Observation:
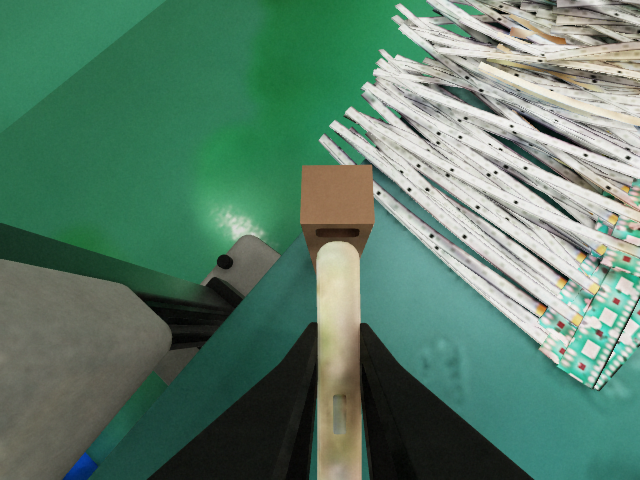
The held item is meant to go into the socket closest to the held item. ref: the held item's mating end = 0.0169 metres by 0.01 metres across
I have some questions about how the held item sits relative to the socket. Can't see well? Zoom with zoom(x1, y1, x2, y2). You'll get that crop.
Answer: zoom(240, 180, 490, 430)
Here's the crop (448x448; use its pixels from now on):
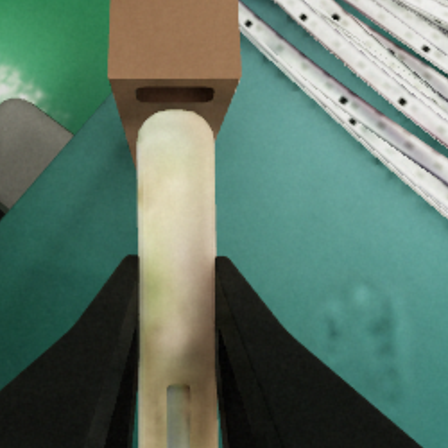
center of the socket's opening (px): [174, 95]
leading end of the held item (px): [175, 110]
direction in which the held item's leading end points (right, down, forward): [0.00, -1.00, 0.05]
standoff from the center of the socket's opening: 6 mm
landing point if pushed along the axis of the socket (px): [174, 83]
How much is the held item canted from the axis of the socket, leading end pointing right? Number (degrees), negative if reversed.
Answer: 0
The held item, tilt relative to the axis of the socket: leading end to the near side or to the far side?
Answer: near side
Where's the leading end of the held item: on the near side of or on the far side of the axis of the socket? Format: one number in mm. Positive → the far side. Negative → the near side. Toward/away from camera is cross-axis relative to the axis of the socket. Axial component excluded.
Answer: -8
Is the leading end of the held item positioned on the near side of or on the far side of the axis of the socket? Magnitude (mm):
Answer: near side, 8 mm
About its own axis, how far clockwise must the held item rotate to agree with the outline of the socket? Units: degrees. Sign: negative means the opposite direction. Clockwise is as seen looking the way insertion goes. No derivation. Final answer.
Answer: -2
